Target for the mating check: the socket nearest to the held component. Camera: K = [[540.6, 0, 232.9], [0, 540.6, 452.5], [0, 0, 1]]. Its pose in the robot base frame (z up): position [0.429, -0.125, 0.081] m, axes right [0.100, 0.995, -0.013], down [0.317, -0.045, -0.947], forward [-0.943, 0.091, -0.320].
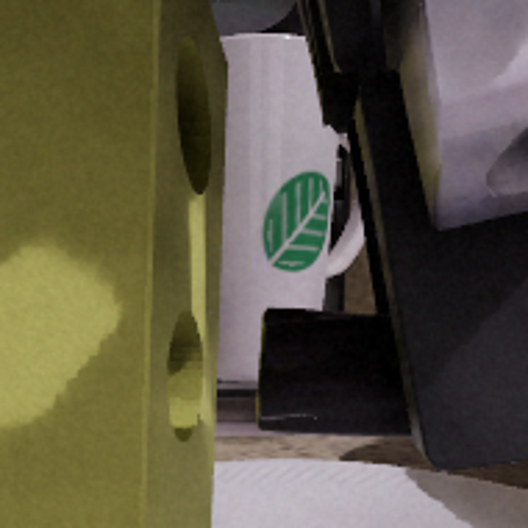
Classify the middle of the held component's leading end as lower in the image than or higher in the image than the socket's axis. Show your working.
Leading end at (254, 369), socket at (187, 378)
Gap along the axis ≈ 9.7 mm
Pushed straight in, it lands at (184, 368)
Its miss has a component of 9.8 px up in the image
Scale that way ≈ 7.3 px/mm
Offset = 9.8 / 7.3 = 1.3 mm
=> Higher
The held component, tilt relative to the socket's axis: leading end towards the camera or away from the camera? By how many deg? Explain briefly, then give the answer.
If it were straight, the held component would be seen about 81° from end-on
It's seen about 84° from end-on
Its rear end leans 84 - 81 = 3° away from the camera, so its leading end points towards the camera
=> Towards, 3 degrees
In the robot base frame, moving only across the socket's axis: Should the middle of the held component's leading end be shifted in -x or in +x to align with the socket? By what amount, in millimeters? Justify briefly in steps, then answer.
Move down in the image ≈ 1.3 mm, along [0.18, -0.05, -0.98]
Move away from the camera ≈ 1.3 mm, along [-0.94, 0.28, -0.18]
x: 1.3 × 0.18 + 1.3 × -0.94 = -1.0 mm
=> -x, 1.0 mm
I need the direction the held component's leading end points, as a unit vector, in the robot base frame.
[-0.24, -0.97, 0.04]
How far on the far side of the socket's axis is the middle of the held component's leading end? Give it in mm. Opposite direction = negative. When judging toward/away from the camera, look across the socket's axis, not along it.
-1.3
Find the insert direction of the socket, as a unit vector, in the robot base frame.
[-0.29, -0.96, 0.00]
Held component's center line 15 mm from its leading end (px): (369, 375)
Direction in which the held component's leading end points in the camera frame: [-0.99, -0.07, 0.13]
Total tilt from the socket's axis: 3 degrees
